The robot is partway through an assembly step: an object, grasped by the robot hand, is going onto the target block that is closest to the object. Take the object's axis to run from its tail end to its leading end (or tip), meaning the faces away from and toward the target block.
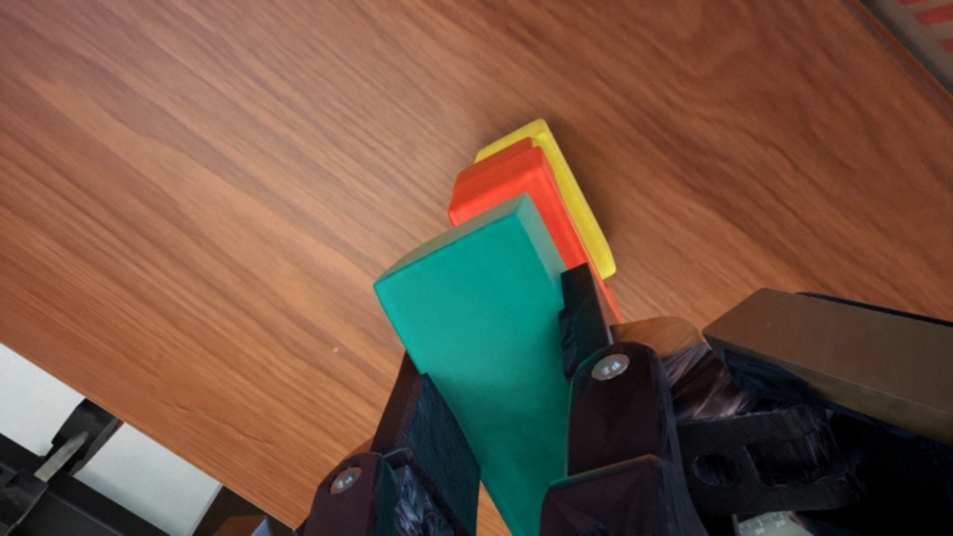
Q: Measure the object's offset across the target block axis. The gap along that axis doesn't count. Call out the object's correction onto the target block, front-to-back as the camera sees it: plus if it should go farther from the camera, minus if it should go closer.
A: +3.2 mm

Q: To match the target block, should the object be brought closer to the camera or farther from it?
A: Farther

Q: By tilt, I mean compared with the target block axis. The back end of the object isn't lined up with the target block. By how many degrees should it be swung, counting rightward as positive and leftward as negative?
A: +3.4°

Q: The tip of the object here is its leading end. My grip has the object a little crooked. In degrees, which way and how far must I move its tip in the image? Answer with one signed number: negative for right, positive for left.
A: 3.4°

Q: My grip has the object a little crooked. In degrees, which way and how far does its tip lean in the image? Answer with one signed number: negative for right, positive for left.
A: -3.4°

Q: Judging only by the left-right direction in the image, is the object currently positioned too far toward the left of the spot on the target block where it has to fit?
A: Yes

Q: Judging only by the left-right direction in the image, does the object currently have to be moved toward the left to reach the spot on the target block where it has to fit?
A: No

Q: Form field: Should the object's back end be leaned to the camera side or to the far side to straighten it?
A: The back end should be leaned 8.1° to the far side.

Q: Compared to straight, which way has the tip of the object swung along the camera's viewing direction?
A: Away from the camera

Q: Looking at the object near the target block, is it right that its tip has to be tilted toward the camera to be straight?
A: Yes

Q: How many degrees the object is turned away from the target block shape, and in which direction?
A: 1.9° counterclockwise

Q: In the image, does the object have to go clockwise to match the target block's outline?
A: Yes.
